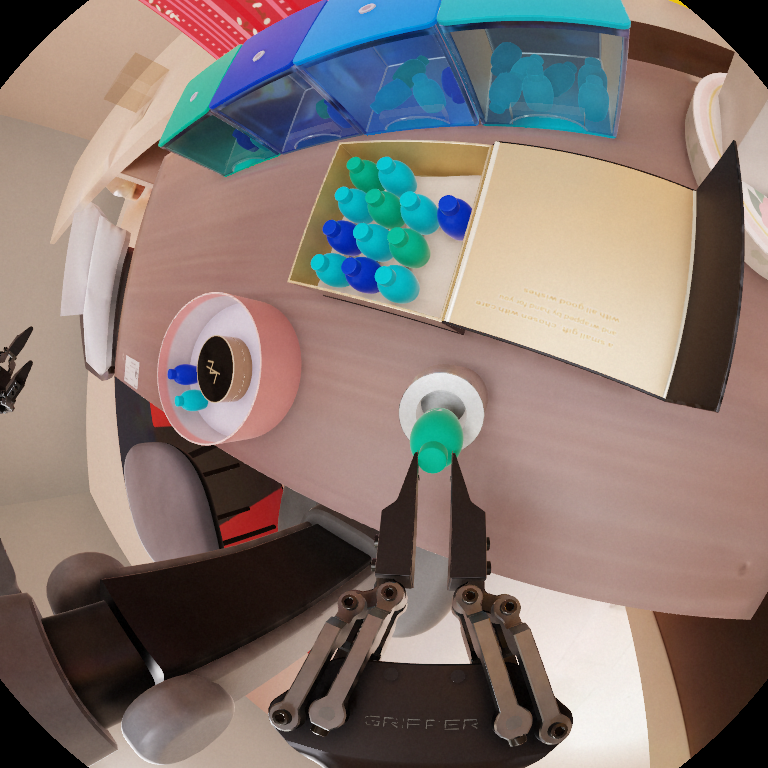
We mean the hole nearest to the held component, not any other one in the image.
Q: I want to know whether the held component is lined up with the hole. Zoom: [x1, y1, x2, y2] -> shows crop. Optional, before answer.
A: [380, 340, 520, 480]
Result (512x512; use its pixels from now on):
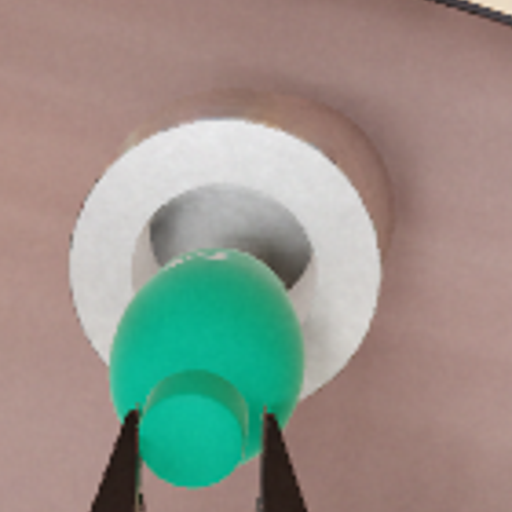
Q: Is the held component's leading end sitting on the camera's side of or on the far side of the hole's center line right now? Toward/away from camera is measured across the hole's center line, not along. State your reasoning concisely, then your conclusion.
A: Leading end at [216, 318], hole at [223, 274]
Gap along the axis ≈ 6.5 mm
Pushed straight in, it lands at [219, 304]
Its miss has a component of 29.7 px away from the camera
Scale that way ≈ 6.14 px/mm
Offset = 29.7 / 6.14 = 4.8 mm
Final answer: Far side
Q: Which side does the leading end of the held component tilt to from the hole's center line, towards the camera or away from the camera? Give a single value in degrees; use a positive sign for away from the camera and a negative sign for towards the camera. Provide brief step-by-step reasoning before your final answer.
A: Leading end at [216, 318]
30 mm back along its center line: [198, 404]
If it were straight, that would be at [200, 396]
The difference has a component of 8.4 px away from the camera
At about 7.17 px/mm, that's 8.4 / 7.17 = 1.2 mm
Its tail end leans asin(1.2 / 30) = 2° that way, so its leading end points towards the camera
Final answer: -2
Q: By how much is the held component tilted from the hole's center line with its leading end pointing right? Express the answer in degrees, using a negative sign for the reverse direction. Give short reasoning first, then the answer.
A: Leading end at [216, 318]
30 mm back along its center line: [198, 404]
If it were straight, that would be at [200, 396]
The difference has a component of 0.0 px right
At about 7.82 px/mm, that's 0.0 / 7.82 = 0.0 mm
Its tail end leans asin(0.0 / 30) = 0° that way
Final answer: 0
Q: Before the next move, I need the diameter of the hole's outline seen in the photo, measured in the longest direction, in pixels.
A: 187 px
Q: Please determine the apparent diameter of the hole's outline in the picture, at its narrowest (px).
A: 177 px
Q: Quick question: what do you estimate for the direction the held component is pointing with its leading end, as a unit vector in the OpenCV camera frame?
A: [0.23, -0.25, 0.94]
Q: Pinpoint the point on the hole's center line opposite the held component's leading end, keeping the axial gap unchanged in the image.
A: [220, 287]
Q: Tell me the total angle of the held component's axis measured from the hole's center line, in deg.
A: 2°
